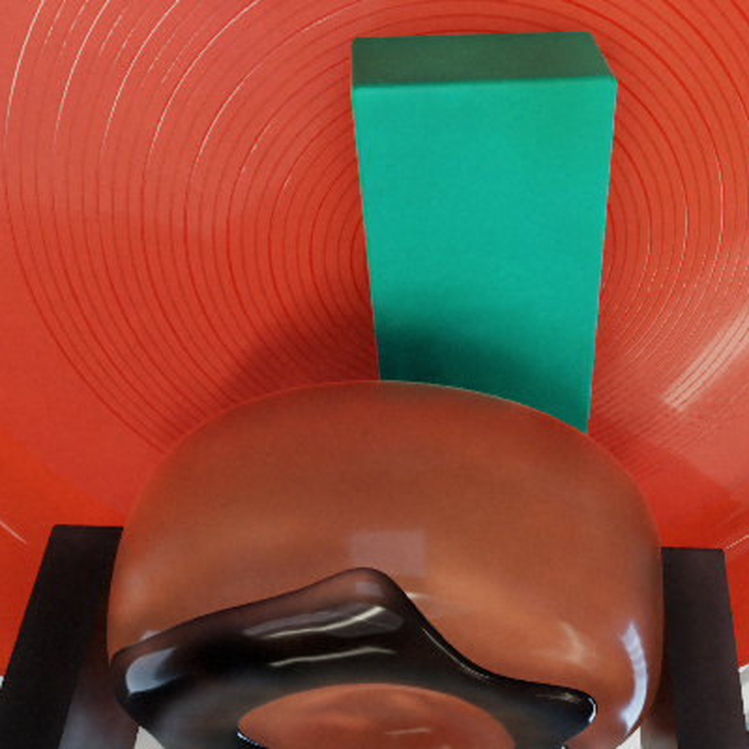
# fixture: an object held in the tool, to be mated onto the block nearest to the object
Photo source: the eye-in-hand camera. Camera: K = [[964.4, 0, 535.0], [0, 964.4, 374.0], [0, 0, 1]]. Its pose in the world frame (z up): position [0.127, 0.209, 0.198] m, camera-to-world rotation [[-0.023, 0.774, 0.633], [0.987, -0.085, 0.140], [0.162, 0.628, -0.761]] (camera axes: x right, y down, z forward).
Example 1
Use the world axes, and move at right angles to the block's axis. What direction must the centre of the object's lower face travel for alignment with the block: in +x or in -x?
-x
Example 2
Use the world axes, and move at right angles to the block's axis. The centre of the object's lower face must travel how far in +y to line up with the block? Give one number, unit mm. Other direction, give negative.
12.1
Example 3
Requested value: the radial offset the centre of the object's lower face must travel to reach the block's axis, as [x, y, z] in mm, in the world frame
[-17.7, 12.1, 0.0]
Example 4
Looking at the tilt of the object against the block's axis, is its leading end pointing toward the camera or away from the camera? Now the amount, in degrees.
Toward, 12°
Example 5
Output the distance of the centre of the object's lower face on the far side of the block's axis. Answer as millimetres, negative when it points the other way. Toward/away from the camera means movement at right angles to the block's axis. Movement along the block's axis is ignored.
16.8
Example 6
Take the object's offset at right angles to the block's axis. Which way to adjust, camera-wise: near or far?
Near.
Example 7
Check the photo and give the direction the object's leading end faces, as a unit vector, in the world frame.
[-0.21, 0.15, -0.97]
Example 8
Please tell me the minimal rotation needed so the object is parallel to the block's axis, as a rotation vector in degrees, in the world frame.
[-9, -12, 0]
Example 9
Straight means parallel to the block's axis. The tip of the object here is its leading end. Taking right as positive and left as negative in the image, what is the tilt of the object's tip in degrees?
10°
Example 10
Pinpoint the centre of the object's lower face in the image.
[406, 519]
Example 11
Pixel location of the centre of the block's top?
[489, 320]
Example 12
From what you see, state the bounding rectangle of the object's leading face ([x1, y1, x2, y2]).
[156, 371, 645, 620]
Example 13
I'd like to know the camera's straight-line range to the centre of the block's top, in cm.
11.9 cm
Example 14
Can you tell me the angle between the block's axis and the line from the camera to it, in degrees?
37°
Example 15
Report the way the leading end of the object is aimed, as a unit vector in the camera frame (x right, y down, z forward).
[0.00, -0.78, 0.62]
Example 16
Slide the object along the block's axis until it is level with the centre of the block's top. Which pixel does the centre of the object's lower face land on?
[399, 434]
